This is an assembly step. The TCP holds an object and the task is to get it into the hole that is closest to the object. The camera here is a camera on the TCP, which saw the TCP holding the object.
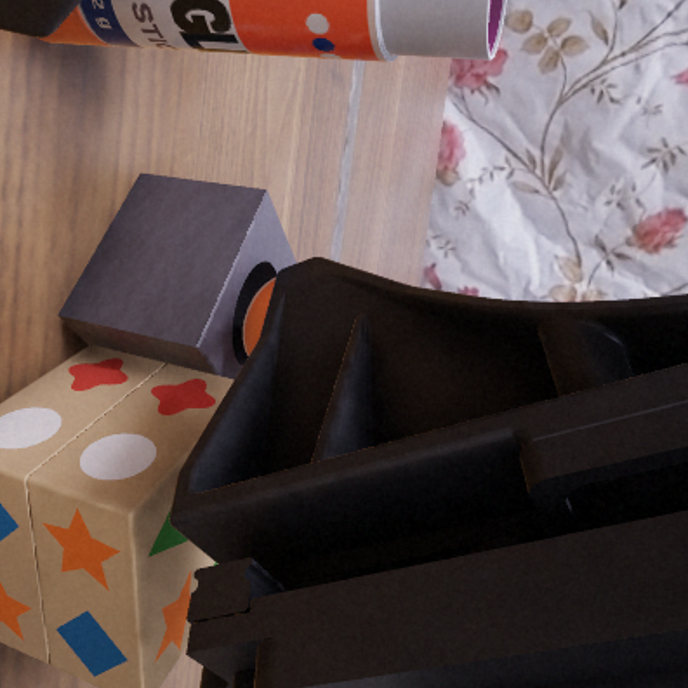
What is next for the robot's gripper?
Swing the object's rear end 8° up in the image and 28° away from the camera, pivoting on its leading end. Shift the object 0.9 mm up in the image. Then slide it straight in.
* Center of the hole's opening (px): (257, 313)
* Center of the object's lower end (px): (284, 322)
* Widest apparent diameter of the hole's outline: 107 px
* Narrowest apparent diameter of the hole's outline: 42 px
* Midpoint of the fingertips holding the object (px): (324, 298)
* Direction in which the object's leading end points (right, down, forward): [-0.64, -0.17, 0.75]
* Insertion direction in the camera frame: [-0.93, -0.14, 0.34]
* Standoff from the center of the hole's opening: 8.3 mm
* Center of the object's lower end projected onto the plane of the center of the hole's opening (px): (256, 317)
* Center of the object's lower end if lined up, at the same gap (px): (285, 319)
